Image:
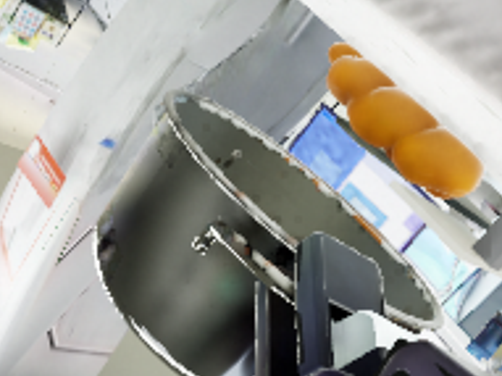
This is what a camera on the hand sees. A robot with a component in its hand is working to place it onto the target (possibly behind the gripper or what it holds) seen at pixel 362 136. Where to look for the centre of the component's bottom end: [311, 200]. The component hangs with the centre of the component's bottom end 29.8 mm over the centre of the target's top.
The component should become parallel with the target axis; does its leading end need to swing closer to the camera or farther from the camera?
Closer
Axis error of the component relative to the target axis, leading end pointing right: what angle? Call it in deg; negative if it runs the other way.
-1
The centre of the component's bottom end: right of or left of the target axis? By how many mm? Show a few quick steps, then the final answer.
Leading end at [311, 200], target at [362, 136]
Gap along the axis ≈ 29.8 mm
Pushed straight on, it lands at [365, 139]
Its miss has a component of 4.5 px right
Scale that way ≈ 2.78 px/mm
Offset = 4.5 / 2.78 = 1.6 mm
Final answer: 1.6 mm right
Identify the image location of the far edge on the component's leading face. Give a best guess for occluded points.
[327, 181]
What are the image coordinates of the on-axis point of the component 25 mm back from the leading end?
[269, 250]
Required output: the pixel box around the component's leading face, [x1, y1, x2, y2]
[166, 87, 445, 327]
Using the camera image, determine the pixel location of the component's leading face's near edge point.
[283, 234]
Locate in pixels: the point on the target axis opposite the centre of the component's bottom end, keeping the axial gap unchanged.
[308, 197]
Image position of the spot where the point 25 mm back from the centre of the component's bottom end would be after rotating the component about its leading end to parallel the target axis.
[269, 249]
